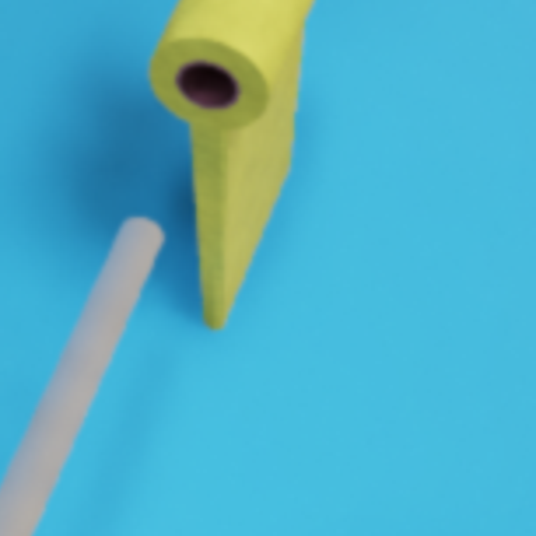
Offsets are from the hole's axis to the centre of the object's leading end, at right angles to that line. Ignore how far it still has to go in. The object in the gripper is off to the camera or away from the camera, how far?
Away from the camera, 5.5 mm.
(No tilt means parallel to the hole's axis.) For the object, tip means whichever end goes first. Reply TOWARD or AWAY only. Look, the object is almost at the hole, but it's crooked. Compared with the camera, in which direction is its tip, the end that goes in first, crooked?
AWAY
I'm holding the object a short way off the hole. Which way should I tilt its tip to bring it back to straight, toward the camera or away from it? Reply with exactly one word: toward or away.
toward
